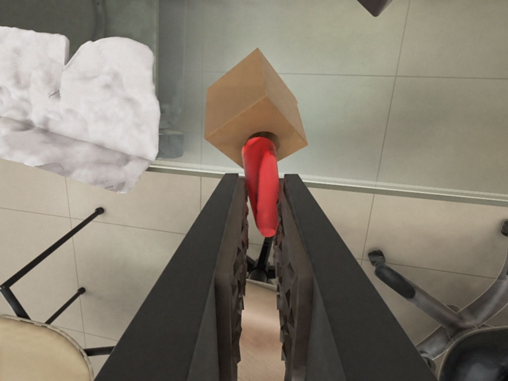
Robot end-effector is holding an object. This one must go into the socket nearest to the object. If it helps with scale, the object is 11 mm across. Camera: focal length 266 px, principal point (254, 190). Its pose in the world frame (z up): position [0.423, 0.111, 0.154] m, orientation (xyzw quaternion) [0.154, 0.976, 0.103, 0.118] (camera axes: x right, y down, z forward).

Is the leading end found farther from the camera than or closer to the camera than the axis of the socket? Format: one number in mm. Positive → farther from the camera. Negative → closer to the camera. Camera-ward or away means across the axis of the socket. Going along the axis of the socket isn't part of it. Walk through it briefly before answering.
Leading end at (258, 151), socket at (262, 145)
Gap along the axis ≈ 5.9 mm
Pushed straight in, it lands at (257, 139)
Its miss has a component of 6.7 px closer to the camera
Scale that way ≈ 2.15 px/mm
Offset = 6.7 / 2.15 = 3.1 mm
=> -3.1
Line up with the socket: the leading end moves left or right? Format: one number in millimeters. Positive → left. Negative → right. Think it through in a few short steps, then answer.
Leading end at (258, 151), socket at (262, 145)
Gap along the axis ≈ 5.9 mm
Pushed straight in, it lands at (257, 139)
Its miss has a component of 4.6 px left
Scale that way ≈ 2.91 px/mm
Offset = 4.6 / 2.91 = 1.6 mm
=> -1.6
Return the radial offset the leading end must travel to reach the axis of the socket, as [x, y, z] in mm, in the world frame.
[-0.7, 2.5, -2.3]
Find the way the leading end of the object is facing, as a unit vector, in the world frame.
[0.04, -0.57, -0.82]
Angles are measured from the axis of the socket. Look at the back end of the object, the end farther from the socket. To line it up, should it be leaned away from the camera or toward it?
Away
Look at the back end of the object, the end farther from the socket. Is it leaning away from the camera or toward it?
Toward it
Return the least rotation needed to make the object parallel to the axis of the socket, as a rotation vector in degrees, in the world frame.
[-7, 2, -2]
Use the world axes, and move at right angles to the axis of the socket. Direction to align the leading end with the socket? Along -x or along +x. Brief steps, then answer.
Move right ≈ 1.6 mm, along [-0.96, 0.20, -0.18]
Move farther from the camera ≈ 3.1 mm, along [0.27, 0.71, -0.65]
x: 1.6 × -0.96 + 3.1 × 0.27 = -0.7 mm
=> -x
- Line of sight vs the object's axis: 38°
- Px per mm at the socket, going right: 2.9
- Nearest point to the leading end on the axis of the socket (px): (264, 157)
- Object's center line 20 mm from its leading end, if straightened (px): (264, 202)
